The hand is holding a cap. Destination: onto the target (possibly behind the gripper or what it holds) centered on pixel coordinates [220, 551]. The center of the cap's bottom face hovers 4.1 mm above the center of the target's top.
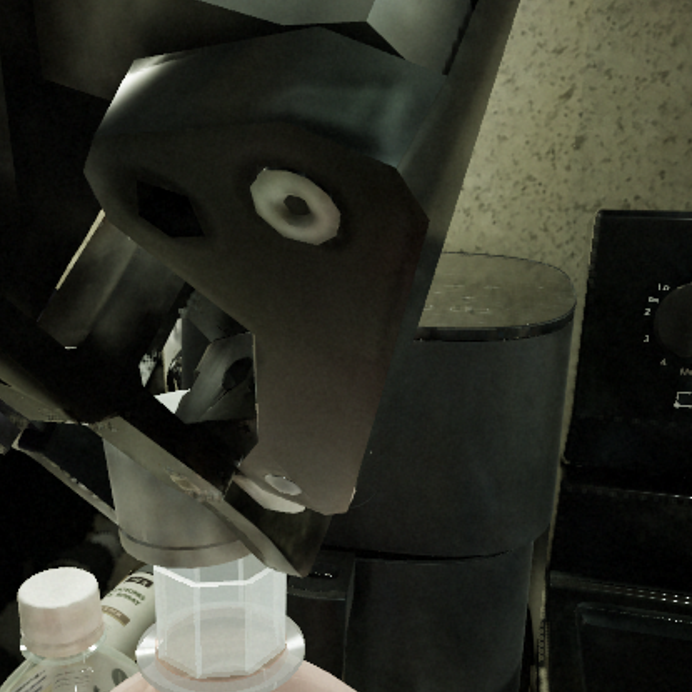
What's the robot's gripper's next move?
Swing the cap's tail end 6° right and 3° farther from the camera, pivoting on its lower end. Shift the cap 3.0 mm right and 3.2 mm closer to the camera. Then guide it straight on.
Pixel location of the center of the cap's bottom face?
[204, 525]
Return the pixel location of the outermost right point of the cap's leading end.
[285, 514]
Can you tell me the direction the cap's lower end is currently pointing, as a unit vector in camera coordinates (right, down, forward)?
[0.08, 0.91, 0.42]
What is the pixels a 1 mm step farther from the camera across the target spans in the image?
2.5
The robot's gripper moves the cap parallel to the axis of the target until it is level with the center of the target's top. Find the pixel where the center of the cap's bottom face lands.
[204, 544]
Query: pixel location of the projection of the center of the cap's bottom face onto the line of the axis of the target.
[219, 532]
